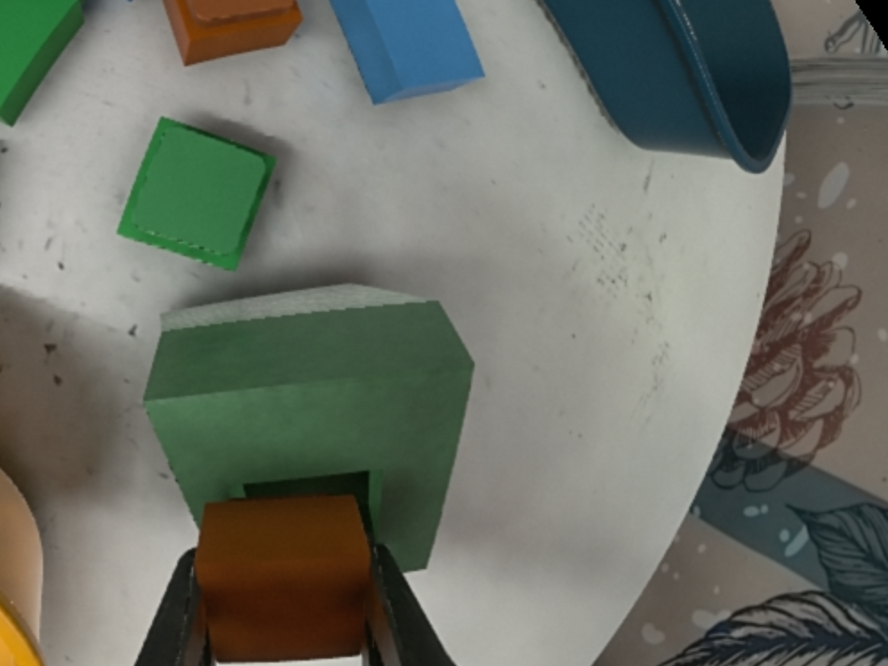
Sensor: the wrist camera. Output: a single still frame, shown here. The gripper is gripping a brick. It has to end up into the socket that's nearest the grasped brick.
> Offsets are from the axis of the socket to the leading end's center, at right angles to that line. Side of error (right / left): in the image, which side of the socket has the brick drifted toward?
Left
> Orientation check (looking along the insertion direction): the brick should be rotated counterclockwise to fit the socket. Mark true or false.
True
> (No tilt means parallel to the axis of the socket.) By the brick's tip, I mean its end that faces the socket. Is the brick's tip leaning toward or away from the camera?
It's leaning away from the camera.
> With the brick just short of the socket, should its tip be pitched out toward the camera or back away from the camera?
Out toward the camera
